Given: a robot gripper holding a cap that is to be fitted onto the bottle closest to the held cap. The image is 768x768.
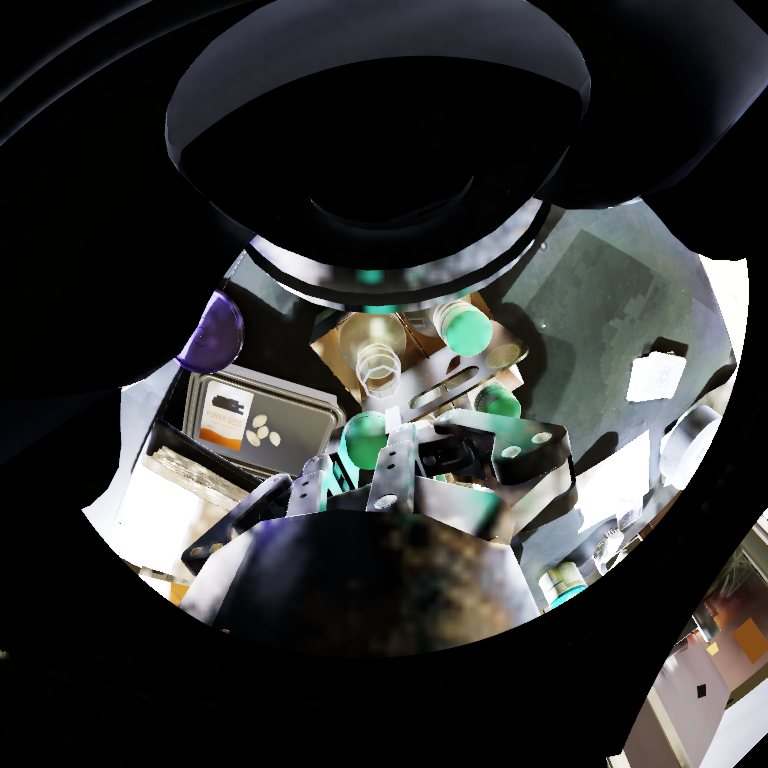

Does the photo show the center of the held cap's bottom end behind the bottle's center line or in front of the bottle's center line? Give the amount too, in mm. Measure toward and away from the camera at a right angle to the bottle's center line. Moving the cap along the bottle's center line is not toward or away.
behind, 18.8 mm
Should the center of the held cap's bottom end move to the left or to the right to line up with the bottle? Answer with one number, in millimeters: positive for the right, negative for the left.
11.3
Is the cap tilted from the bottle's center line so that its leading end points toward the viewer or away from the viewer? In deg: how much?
toward, 12°
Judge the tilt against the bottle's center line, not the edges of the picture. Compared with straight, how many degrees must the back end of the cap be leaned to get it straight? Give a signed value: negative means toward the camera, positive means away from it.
-12°
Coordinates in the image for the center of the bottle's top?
x=382, y=383
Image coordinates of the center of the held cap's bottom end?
x=368, y=429
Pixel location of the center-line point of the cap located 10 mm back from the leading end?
x=371, y=443
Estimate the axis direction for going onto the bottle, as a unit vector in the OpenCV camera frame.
[-0.11, -0.43, 0.89]
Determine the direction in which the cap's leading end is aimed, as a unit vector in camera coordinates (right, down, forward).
[-0.17, -0.60, 0.78]
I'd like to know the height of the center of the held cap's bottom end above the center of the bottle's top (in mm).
12.1 mm
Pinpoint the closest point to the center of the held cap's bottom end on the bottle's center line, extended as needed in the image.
x=384, y=394
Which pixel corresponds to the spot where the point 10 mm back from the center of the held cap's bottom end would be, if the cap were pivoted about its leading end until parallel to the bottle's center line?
x=369, y=440
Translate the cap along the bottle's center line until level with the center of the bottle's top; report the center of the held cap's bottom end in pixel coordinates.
x=366, y=417
